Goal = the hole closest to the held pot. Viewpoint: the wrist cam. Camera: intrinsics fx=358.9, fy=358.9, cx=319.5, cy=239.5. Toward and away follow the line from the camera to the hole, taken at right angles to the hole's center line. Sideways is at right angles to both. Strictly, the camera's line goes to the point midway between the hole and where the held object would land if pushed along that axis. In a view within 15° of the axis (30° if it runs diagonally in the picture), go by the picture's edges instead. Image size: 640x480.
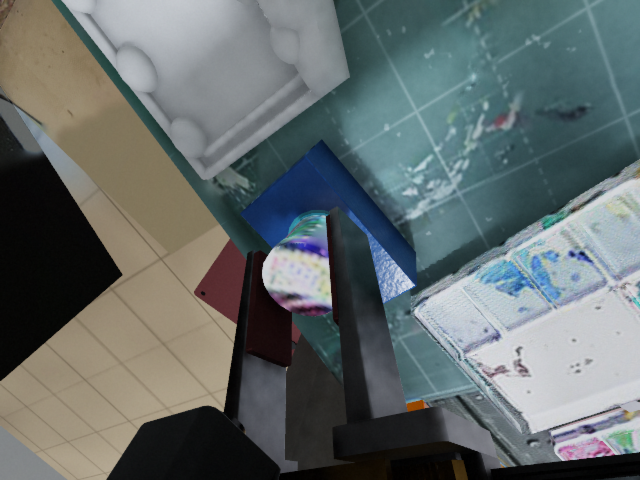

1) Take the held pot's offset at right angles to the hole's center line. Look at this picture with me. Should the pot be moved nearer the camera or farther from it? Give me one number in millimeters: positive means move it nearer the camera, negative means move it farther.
-10.0 mm
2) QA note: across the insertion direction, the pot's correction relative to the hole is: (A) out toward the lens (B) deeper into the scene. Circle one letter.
B
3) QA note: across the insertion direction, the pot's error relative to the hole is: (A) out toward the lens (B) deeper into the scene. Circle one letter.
A
